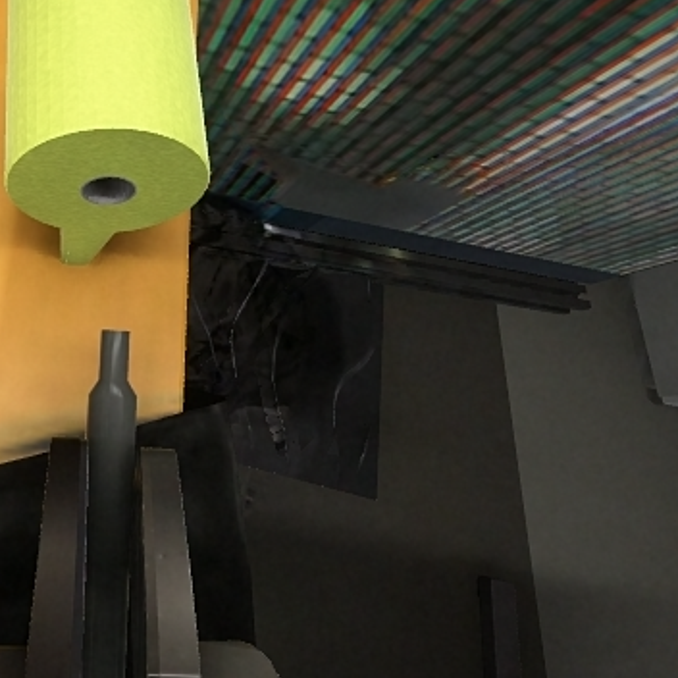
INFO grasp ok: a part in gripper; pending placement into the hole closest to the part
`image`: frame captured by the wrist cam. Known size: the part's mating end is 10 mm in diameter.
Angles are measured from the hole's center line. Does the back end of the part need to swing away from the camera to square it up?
No

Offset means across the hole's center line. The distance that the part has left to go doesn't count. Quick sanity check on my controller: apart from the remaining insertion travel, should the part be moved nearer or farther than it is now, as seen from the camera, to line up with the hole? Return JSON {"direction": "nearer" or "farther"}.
{"direction": "nearer"}

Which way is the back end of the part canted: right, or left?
It's canted left.

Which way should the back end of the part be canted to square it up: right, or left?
It should be canted right.
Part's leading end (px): (115, 330)
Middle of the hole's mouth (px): (108, 191)
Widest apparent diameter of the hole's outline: 53 px
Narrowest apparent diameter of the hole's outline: 26 px
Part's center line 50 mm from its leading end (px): (103, 586)
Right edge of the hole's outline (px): (135, 190)
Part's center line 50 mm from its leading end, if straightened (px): (129, 610)
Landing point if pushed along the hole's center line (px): (108, 197)
